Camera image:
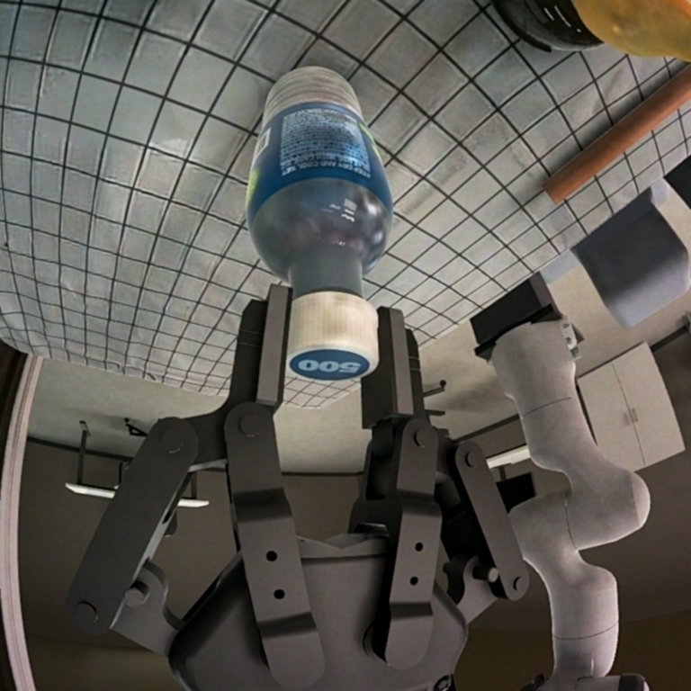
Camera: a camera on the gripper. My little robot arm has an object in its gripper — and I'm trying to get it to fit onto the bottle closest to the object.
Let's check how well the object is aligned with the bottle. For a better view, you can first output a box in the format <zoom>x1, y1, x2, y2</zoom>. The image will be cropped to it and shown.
<zoom>250, 260, 400, 410</zoom>
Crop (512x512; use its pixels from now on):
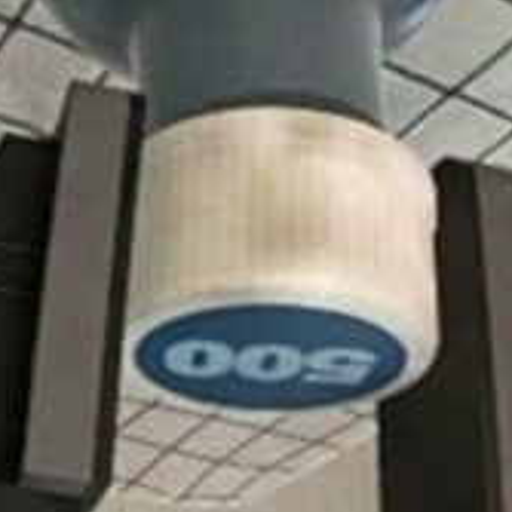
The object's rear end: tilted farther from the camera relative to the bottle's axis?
Yes
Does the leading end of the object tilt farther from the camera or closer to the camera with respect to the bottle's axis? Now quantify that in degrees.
Closer, 3°
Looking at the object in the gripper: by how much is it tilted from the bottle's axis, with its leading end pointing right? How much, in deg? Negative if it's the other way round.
5
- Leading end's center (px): (272, 199)
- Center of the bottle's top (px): (266, 171)
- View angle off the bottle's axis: 55°
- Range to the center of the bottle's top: 11.5 cm
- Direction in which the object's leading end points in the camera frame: [-0.01, -0.90, 0.44]
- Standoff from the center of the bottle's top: 3.2 mm
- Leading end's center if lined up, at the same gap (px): (269, 198)
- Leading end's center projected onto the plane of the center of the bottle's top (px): (269, 172)
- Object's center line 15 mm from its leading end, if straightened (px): (285, 337)
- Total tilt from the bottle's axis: 6°
